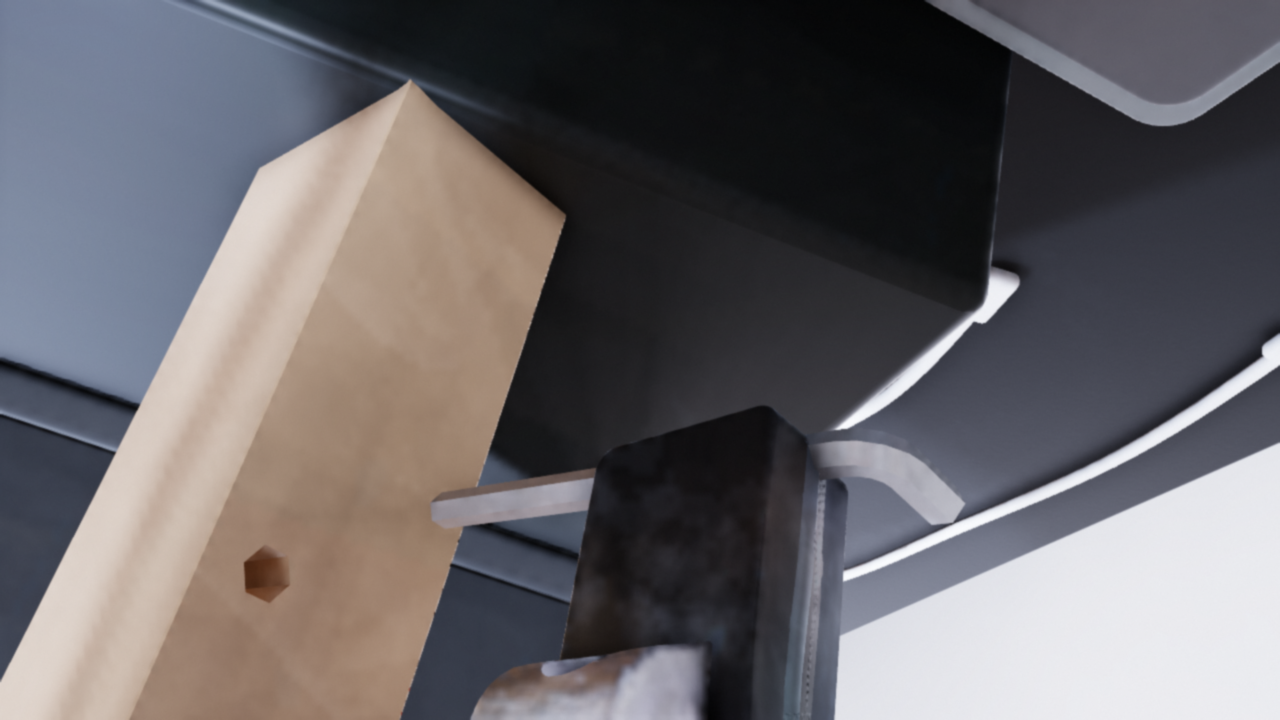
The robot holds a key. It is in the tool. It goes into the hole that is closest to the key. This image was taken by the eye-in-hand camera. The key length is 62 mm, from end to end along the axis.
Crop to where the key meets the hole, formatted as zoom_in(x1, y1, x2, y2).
zoom_in(40, 150, 610, 720)
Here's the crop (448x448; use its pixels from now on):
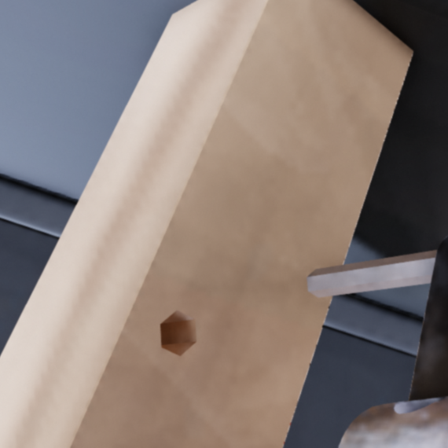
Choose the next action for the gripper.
Swing the key's tail end 3° towards the camera, pivoting on its leading end. Shift the key 5 mm down in the image and 6 mm towards the camera. Then guide it straight in.
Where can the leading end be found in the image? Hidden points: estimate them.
x=316, y=283
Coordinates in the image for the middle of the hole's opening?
x=178, y=333
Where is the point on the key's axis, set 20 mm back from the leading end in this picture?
x=410, y=270
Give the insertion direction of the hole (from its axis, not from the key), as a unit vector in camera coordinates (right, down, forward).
[-0.73, 0.18, 0.66]
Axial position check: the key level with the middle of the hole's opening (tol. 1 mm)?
no
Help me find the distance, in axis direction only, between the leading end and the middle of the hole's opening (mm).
32 mm
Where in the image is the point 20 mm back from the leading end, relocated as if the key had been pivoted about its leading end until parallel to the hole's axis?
x=404, y=269
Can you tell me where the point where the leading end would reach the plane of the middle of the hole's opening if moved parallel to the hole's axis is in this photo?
x=205, y=300
